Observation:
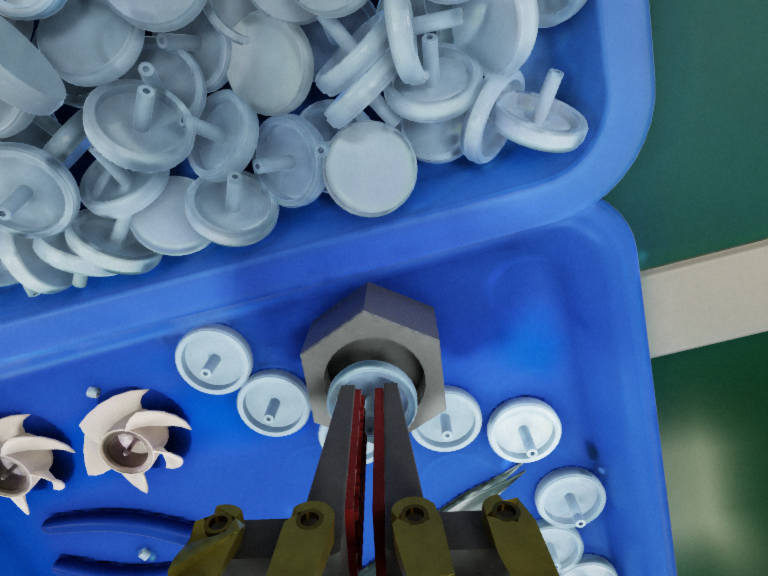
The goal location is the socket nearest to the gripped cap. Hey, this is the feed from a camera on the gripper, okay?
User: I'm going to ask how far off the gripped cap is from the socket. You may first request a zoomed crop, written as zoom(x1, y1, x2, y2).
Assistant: zoom(280, 300, 450, 470)
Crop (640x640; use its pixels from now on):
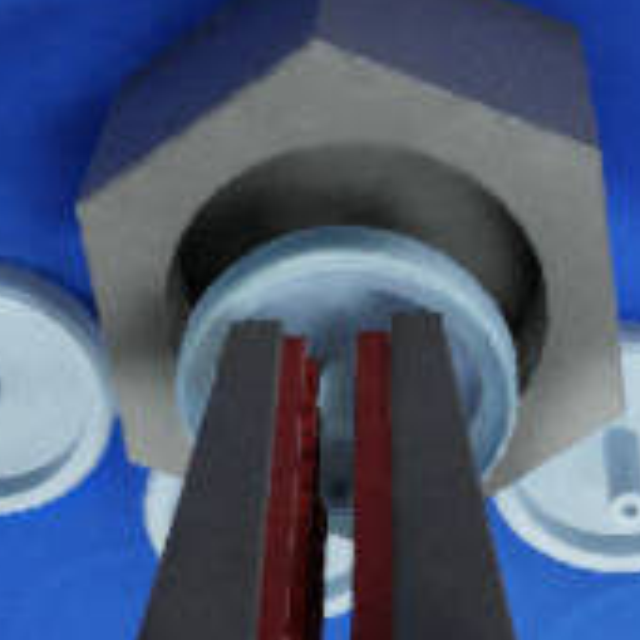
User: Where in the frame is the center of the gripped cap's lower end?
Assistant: [349, 361]
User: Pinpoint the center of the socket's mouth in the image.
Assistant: [355, 314]
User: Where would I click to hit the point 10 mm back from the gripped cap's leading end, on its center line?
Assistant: [344, 425]
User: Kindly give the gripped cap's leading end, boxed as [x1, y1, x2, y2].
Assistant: [191, 225, 507, 488]
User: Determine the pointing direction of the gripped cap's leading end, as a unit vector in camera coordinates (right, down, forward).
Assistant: [0.03, -0.40, 0.92]
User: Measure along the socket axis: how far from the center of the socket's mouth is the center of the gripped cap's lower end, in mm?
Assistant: 3.9 mm
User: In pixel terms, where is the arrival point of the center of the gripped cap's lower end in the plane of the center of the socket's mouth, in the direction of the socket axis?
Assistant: [351, 339]
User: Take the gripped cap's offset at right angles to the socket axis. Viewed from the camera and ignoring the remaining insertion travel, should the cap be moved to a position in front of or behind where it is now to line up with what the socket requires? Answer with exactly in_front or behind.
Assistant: in_front
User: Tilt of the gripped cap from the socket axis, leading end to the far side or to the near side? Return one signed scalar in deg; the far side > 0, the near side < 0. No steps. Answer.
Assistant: -3
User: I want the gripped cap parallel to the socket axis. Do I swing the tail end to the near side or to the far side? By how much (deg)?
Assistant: 3° to the near side
